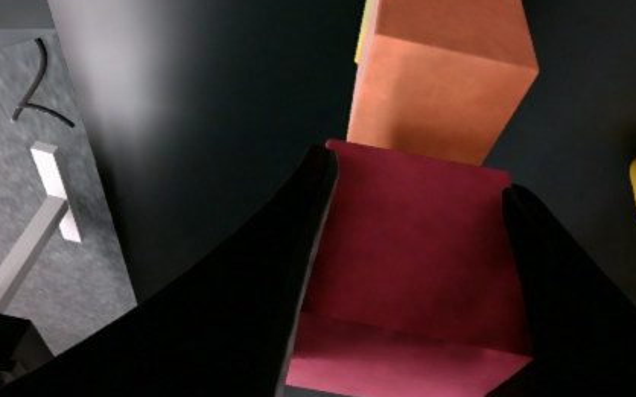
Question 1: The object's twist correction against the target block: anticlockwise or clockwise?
The twist correction is clockwise.
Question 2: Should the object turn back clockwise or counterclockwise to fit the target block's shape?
clockwise
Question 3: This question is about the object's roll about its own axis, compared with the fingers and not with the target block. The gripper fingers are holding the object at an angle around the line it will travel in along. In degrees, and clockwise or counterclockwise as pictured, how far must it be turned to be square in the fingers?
2 degrees, clockwise
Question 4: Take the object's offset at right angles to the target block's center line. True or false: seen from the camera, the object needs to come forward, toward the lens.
True
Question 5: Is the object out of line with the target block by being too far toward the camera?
No
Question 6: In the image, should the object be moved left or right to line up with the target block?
Right
